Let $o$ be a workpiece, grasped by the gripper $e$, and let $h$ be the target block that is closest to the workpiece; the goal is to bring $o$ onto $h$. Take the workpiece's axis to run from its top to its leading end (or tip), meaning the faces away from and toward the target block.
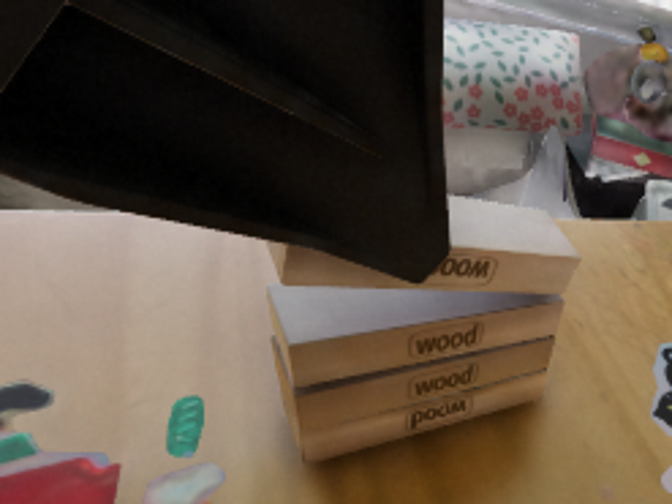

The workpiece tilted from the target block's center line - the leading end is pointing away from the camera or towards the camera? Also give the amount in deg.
1° towards

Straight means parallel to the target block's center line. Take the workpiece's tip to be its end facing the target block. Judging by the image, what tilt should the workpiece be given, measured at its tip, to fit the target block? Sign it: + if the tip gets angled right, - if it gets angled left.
12°

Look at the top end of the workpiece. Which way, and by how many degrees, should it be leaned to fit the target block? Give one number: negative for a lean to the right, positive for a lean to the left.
+12°

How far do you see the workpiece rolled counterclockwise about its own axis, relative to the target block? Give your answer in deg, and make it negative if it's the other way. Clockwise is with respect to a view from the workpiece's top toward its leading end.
0

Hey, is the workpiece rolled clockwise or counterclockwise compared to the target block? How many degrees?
0°
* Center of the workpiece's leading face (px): [432, 262]
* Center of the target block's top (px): [432, 293]
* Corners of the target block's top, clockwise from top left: [262, 282], [531, 255], [568, 301], [286, 347]
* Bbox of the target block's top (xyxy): [262, 255, 568, 347]
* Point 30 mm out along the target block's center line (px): [438, 197]
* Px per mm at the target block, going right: 3.8
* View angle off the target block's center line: 53°
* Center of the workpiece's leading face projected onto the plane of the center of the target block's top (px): [430, 292]
